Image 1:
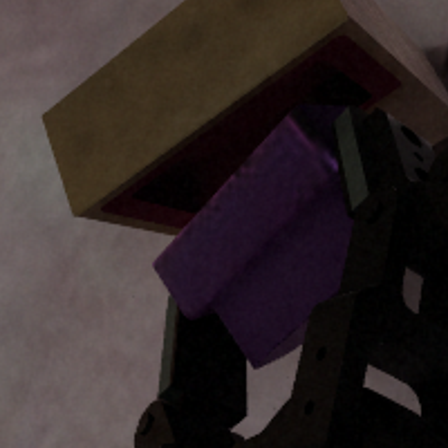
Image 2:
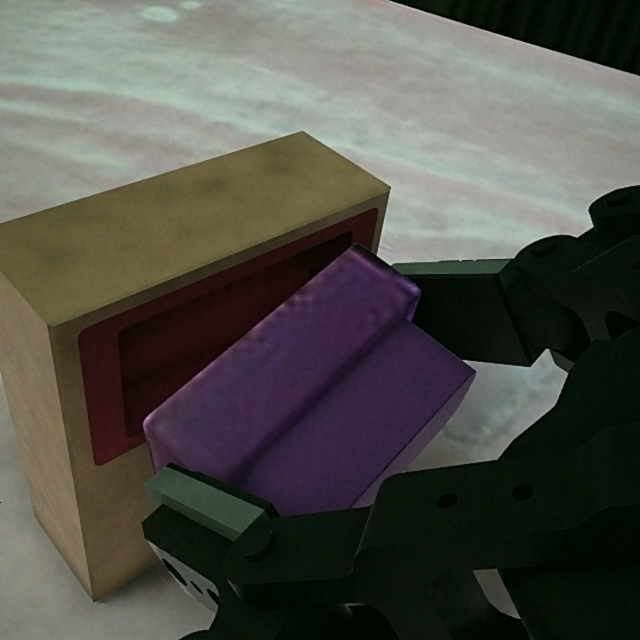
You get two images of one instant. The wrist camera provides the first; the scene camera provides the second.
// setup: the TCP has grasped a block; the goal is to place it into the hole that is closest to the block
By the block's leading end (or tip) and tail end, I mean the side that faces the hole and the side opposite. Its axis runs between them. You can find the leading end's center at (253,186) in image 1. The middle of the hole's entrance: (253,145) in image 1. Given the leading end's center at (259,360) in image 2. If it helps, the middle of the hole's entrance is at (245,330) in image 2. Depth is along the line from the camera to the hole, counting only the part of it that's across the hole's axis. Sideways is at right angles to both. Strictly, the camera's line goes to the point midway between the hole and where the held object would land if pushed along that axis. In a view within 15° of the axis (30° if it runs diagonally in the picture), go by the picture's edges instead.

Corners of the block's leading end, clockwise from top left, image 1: (297,103), (358,106), (220,250), (148,266)
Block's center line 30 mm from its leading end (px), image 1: (319,276)
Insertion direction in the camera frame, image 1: [-0.39, -0.82, 0.42]
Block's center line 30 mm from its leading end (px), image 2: (362,447)
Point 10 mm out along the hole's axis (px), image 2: (272,354)
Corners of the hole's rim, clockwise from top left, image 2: (117,331), (354,229), (336,329), (126,440)
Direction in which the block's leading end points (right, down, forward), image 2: [-0.75, -0.59, 0.31]
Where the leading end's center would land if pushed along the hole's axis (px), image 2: (229,333)
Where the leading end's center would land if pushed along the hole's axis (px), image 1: (239,153)
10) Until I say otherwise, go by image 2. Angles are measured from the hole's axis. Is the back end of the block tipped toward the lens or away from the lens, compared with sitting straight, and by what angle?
Away from the lens, 12°
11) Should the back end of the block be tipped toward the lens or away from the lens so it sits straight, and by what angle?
Toward the lens, 12°
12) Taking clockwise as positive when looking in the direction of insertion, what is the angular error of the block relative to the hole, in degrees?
-11°
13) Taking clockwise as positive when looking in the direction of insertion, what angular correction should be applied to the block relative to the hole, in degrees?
11°
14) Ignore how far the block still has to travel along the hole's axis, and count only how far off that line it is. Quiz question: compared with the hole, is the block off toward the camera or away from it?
Toward it
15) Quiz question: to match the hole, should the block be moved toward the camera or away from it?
Away from it
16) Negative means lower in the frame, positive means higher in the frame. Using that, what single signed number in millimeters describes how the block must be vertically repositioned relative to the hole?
+3 mm
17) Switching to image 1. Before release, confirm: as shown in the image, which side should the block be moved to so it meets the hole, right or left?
Right
